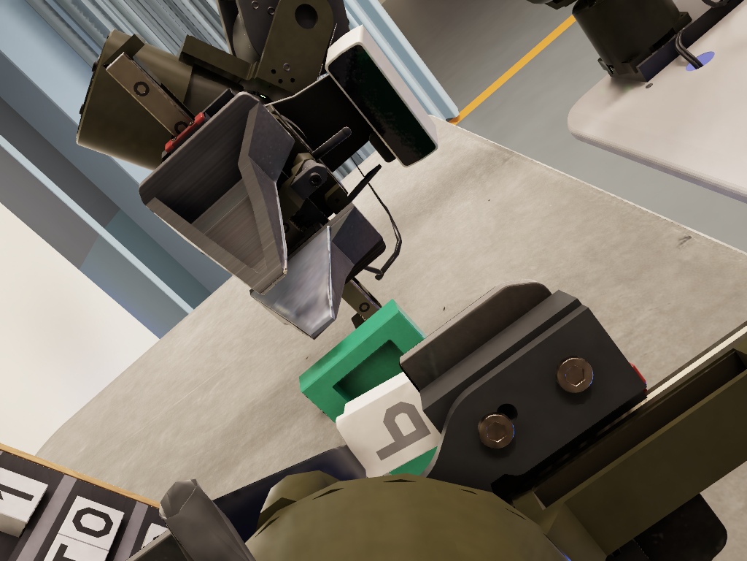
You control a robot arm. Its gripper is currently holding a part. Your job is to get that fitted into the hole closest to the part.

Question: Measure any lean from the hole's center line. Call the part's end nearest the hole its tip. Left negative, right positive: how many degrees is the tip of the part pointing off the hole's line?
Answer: 5°
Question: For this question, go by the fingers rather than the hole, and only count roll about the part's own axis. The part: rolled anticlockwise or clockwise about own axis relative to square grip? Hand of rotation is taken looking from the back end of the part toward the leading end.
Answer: clockwise
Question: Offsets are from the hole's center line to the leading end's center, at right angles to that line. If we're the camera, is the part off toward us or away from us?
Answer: toward us
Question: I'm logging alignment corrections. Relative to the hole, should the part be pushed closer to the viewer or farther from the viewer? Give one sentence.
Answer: It should be pushed farther from the viewer.
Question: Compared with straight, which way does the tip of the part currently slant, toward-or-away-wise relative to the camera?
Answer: Away from the camera
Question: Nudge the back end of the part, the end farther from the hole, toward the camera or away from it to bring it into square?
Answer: Away from it
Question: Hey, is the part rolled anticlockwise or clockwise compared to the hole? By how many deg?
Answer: 10° clockwise
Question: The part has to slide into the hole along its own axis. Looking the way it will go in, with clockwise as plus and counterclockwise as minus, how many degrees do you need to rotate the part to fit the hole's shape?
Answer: -10°
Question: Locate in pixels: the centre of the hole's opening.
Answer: (383, 385)
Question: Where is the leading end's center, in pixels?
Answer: (394, 415)
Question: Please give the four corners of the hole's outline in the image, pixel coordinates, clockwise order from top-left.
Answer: (331, 386), (389, 338), (433, 384), (377, 430)
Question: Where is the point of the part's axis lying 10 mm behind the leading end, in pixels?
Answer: (395, 427)
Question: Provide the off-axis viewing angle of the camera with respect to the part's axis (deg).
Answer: 21
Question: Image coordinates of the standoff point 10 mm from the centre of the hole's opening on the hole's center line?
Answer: (388, 400)
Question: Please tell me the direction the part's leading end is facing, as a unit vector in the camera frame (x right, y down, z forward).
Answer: [0.01, -0.15, 0.99]
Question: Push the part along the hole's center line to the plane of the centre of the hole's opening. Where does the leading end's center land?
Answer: (380, 377)
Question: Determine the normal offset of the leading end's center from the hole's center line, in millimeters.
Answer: 3.6
